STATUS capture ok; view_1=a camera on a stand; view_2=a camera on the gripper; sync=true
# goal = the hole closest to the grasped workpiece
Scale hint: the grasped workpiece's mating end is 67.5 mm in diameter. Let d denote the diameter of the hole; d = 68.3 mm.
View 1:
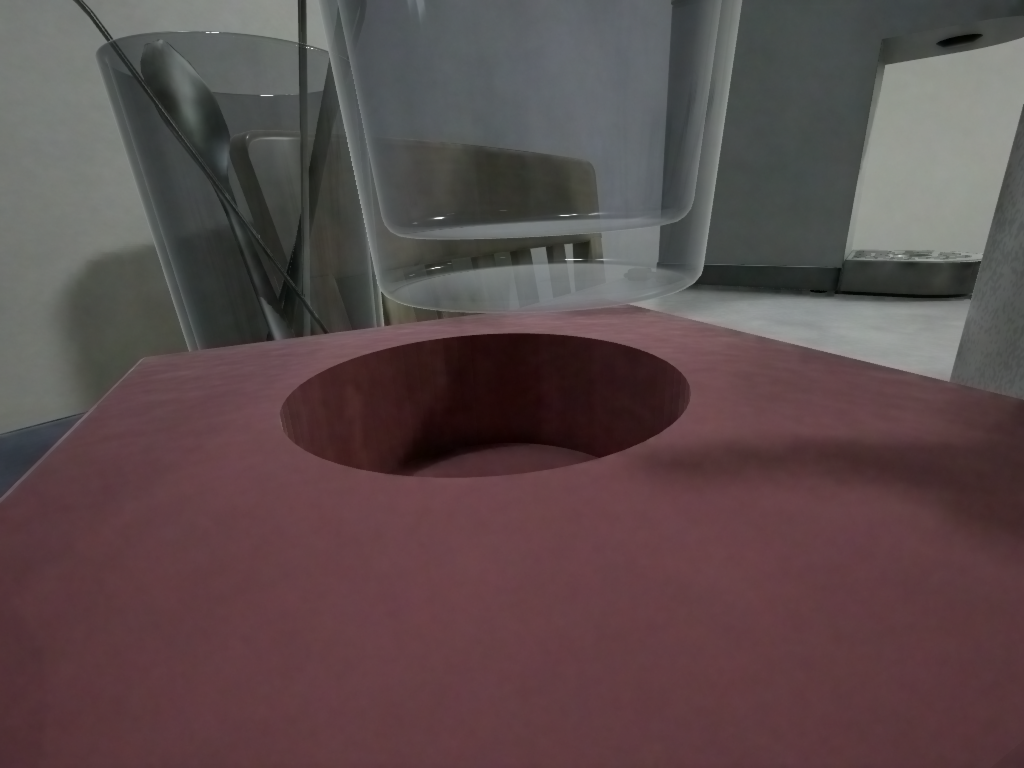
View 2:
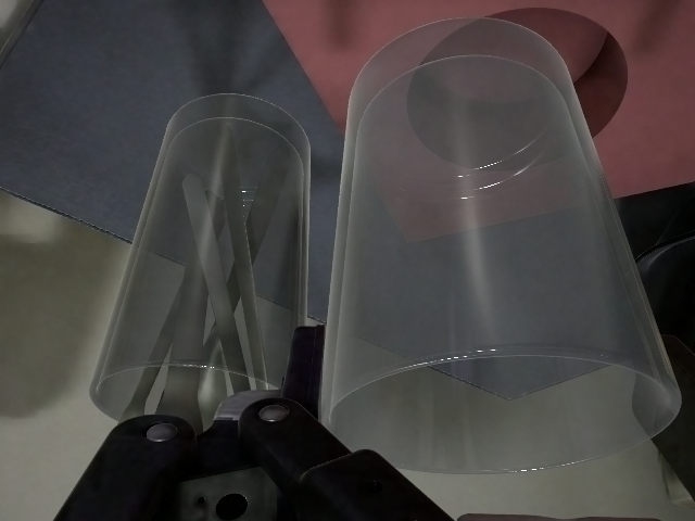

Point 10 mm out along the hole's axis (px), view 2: (517, 122)
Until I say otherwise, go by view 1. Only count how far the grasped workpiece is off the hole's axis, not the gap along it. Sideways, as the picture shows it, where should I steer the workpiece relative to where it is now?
Further left
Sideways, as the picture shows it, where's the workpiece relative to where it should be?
Too far right
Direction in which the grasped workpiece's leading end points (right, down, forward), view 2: [0.01, -0.84, 0.54]
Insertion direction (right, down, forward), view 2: [0.03, -0.83, 0.55]
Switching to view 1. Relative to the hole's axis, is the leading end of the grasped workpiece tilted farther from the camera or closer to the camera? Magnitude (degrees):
1° farther
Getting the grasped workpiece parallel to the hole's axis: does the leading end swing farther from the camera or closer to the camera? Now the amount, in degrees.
1° closer
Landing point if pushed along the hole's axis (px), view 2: (454, 72)
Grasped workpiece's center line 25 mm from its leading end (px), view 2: (464, 169)
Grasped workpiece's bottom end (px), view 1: (537, 282)
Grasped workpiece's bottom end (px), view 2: (456, 104)
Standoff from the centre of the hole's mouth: 13.9 mm
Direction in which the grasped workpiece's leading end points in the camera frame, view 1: [0.05, 0.94, 0.35]
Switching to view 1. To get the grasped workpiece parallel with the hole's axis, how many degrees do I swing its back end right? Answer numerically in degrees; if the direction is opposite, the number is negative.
1
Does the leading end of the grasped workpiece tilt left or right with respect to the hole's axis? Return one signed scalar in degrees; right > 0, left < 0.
1
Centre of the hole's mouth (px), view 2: (514, 100)
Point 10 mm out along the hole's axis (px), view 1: (484, 324)
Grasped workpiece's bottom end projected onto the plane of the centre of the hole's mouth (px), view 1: (539, 346)
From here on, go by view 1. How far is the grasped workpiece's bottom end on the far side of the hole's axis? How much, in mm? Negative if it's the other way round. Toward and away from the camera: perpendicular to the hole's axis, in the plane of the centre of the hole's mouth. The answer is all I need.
20.7
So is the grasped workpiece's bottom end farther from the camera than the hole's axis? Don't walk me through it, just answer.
Yes
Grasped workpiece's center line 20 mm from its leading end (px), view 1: (533, 178)
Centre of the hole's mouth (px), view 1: (487, 379)
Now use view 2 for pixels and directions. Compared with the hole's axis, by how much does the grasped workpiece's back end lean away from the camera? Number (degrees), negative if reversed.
1
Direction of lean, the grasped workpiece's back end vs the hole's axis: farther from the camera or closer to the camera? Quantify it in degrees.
1° farther
